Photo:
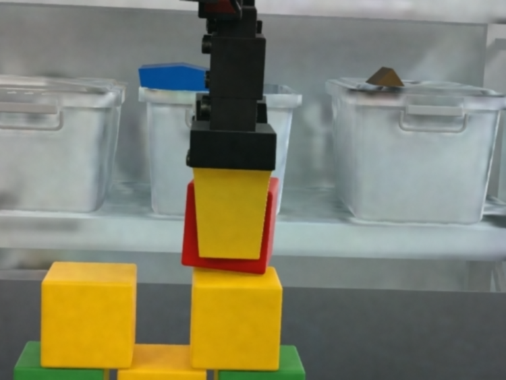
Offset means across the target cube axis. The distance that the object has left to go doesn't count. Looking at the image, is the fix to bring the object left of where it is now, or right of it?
The fix is to bring it right.

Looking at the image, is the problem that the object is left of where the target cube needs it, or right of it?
It's left of it.

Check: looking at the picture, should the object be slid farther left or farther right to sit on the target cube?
Farther right

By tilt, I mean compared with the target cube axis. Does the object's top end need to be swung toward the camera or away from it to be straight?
The top end needs to be swung away from the camera.

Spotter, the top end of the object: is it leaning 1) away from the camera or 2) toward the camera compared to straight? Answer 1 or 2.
2

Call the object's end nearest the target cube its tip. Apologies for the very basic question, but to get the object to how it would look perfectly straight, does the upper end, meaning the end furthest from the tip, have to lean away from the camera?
Yes

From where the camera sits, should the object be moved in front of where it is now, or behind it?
in front

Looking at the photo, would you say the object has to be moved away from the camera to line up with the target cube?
No

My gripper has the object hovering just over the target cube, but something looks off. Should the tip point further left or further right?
Further right.

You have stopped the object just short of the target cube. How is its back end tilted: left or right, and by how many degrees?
Right, 3°

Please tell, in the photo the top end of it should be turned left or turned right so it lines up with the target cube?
left
